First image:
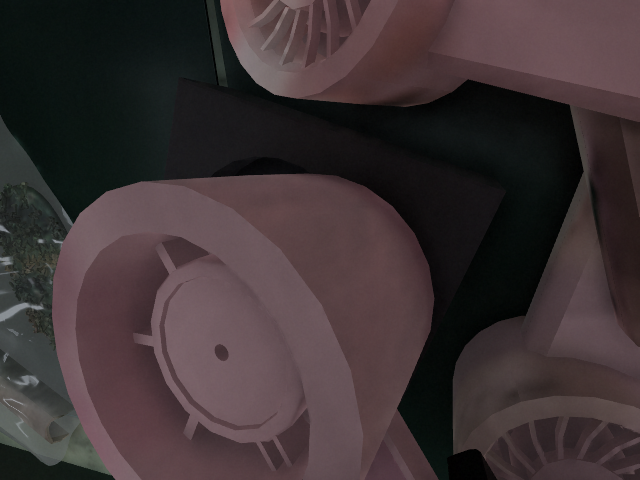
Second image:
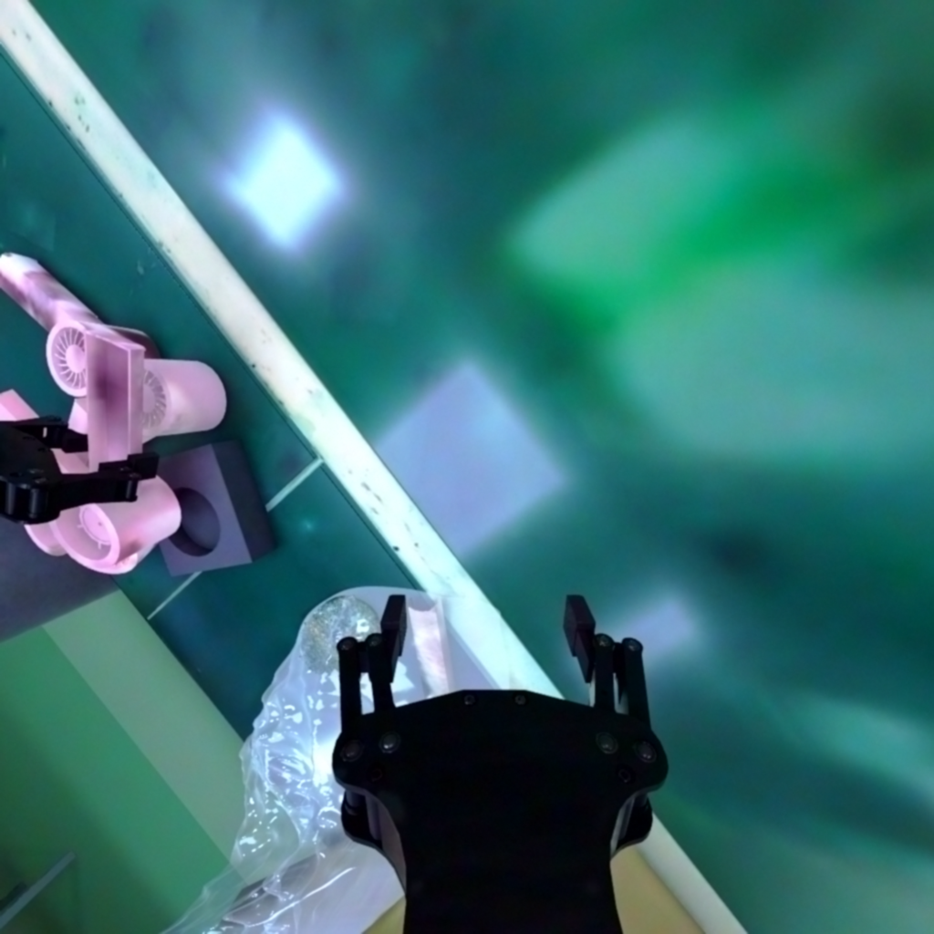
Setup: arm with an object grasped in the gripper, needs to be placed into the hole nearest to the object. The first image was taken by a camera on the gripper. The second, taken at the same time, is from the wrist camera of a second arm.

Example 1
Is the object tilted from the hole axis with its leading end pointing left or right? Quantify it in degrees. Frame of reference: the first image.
right, 7°
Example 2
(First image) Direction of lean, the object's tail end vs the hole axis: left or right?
left
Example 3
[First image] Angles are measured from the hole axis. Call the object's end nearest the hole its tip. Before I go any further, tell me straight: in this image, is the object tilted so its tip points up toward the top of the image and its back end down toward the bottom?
No
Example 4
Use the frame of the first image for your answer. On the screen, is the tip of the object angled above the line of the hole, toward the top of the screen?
No
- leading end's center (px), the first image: (316, 289)
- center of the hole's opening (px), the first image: (265, 253)
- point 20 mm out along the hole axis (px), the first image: (233, 272)
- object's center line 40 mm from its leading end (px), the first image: (209, 360)
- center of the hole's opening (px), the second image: (189, 522)
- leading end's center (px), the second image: (149, 503)
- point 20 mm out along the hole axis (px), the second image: (167, 530)
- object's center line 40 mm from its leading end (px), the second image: (95, 525)
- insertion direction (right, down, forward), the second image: [0.23, -0.19, 0.95]
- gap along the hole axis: 21.0 mm
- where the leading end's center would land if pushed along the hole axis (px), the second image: (173, 496)
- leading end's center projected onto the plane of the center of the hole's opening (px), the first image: (340, 264)
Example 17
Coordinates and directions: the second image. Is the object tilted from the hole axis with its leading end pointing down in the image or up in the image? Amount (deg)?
up, 7°
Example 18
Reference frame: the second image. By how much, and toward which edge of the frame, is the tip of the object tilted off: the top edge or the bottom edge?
7° toward the top edge
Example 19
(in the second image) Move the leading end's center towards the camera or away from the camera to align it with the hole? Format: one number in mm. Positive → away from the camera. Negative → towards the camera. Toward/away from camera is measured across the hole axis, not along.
-5.7
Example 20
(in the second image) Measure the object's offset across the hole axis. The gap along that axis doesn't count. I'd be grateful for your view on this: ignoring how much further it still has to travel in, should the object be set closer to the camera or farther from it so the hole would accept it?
closer
